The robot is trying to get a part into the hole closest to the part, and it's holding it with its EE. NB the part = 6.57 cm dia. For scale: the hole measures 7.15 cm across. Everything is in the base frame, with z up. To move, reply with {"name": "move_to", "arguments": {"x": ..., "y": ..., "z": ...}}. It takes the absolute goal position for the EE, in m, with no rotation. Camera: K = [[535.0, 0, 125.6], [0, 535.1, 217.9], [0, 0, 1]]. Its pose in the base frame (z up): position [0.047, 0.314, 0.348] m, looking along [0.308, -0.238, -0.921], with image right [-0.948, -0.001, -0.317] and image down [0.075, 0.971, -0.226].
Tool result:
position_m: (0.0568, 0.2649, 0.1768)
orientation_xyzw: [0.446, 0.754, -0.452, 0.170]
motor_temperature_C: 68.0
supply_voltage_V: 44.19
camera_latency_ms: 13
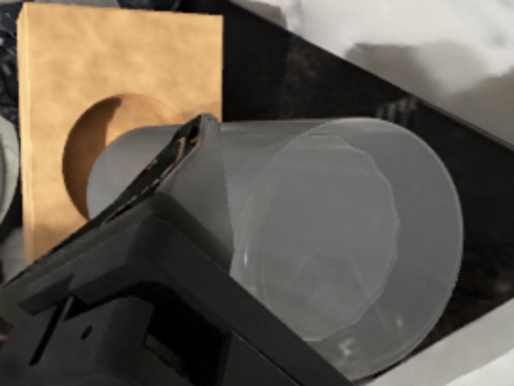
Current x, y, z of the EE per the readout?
(0.0568, 0.2649, 0.1768)
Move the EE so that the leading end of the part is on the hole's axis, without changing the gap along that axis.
{"name": "move_to", "arguments": {"x": 0.0595, "y": 0.2527, "z": 0.1842}}
